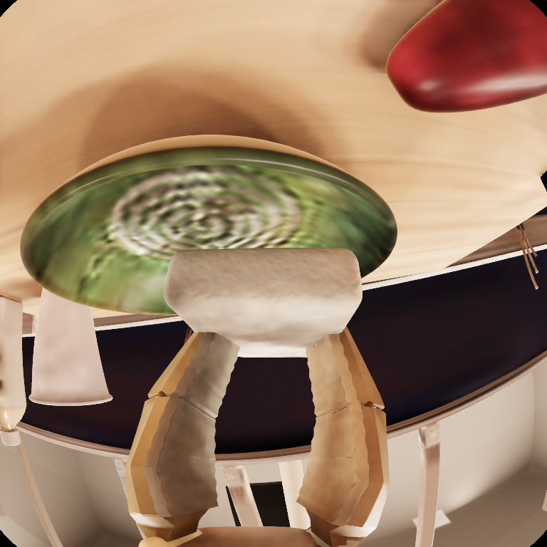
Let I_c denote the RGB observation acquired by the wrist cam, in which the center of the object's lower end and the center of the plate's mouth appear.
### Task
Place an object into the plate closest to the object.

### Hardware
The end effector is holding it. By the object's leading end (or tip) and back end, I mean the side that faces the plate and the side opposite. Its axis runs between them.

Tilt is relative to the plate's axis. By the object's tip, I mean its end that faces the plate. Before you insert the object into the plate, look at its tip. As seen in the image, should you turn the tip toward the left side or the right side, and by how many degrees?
The left side, 9.2 degrees
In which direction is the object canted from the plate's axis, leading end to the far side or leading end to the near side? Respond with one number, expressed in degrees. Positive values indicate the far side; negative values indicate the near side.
+9.3
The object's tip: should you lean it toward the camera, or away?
toward
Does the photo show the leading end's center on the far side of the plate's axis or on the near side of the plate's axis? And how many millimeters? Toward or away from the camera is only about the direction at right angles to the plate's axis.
13.3 mm to the near side
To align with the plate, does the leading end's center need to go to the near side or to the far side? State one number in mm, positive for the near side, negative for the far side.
-13.3
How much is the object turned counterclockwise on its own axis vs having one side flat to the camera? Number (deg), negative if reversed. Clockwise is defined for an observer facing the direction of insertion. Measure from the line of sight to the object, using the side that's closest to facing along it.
+2.8
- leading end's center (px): [266, 300]
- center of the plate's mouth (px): [209, 283]
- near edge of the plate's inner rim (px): [160, 168]
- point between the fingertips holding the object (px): [268, 312]
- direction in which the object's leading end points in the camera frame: [0.00, -0.89, 0.45]
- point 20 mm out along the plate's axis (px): [212, 319]
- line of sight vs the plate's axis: 74.1 degrees
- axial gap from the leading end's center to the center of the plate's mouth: 15.8 mm
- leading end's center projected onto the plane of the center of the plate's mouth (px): [261, 271]
